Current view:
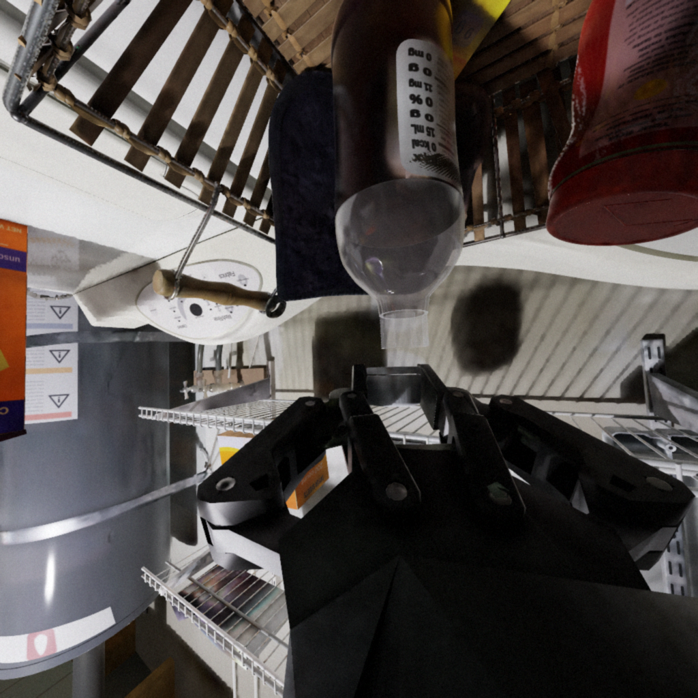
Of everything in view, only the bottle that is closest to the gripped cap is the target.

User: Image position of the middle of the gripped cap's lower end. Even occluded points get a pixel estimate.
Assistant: (393, 367)
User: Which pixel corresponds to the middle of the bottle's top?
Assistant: (404, 347)
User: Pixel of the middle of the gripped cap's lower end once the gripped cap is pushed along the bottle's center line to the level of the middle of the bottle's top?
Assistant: (392, 348)
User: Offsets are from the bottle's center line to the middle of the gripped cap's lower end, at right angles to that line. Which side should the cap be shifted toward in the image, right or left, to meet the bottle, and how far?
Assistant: Right, 6.6 mm
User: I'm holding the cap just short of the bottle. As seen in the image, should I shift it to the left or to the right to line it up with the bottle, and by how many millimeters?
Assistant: To the right, 6.6 mm
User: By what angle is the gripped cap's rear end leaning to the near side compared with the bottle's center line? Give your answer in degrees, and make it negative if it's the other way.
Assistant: 2
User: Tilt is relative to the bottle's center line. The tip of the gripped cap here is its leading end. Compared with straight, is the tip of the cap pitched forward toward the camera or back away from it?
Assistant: The tip is pitched back away from the camera.
